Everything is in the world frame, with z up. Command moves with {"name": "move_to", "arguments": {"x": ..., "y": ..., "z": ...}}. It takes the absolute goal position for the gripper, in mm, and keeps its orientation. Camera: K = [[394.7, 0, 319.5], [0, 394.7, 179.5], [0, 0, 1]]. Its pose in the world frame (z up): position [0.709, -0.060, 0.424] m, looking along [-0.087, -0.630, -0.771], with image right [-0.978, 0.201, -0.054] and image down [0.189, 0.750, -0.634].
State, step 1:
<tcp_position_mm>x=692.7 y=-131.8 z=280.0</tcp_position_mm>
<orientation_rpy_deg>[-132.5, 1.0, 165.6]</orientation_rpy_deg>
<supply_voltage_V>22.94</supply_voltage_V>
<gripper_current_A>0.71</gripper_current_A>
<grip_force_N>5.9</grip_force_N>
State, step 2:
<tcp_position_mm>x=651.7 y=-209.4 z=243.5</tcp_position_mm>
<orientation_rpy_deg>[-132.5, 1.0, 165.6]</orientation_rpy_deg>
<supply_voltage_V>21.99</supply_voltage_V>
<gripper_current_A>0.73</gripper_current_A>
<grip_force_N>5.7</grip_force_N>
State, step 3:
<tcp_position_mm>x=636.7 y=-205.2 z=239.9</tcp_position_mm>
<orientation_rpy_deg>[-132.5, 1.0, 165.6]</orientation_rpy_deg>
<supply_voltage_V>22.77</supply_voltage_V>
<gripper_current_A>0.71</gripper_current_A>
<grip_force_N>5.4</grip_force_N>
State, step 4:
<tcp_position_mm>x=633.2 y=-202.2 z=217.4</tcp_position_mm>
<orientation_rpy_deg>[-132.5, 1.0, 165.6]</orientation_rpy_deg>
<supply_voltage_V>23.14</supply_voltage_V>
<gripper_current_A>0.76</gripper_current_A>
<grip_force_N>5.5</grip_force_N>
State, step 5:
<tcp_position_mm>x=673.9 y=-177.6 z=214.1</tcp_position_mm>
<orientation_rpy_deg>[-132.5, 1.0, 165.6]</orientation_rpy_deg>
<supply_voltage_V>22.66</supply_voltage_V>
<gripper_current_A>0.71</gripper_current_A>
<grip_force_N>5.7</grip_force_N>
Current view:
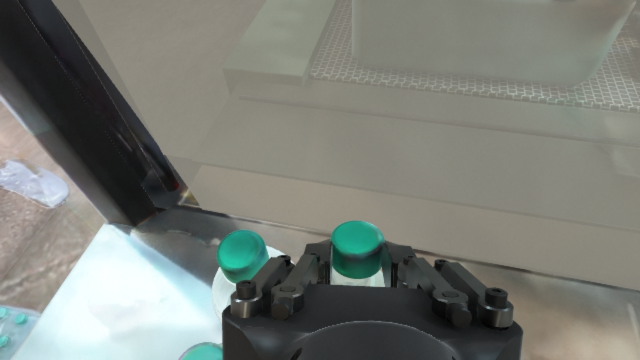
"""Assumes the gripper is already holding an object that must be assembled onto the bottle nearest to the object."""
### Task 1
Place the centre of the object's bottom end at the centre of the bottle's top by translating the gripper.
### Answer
{"name": "move_to", "arguments": {"x": 678.2, "y": -176.6, "z": 208.0}}

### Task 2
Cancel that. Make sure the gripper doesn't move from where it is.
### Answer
{"name": "move_to", "arguments": {"x": 673.9, "y": -177.6, "z": 214.1}}

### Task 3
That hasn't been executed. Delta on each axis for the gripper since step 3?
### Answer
x=37.2 y=27.6 z=-25.8
